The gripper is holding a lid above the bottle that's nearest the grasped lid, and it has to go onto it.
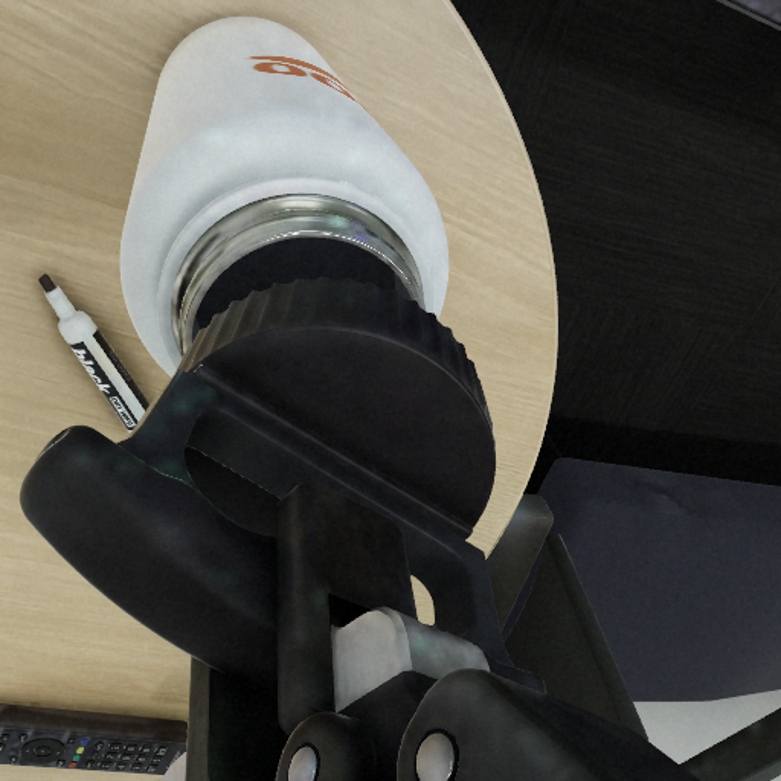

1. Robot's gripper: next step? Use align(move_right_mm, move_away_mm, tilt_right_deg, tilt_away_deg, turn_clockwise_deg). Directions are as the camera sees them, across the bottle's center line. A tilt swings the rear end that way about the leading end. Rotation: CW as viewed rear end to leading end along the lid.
align(-0.5, -7.6, 11, 2, 0)
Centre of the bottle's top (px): (309, 345)
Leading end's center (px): (330, 416)
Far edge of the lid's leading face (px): (357, 526)
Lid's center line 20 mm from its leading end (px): (326, 475)
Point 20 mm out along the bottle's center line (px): (321, 391)
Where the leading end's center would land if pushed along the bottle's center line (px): (318, 371)
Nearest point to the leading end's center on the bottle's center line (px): (320, 389)
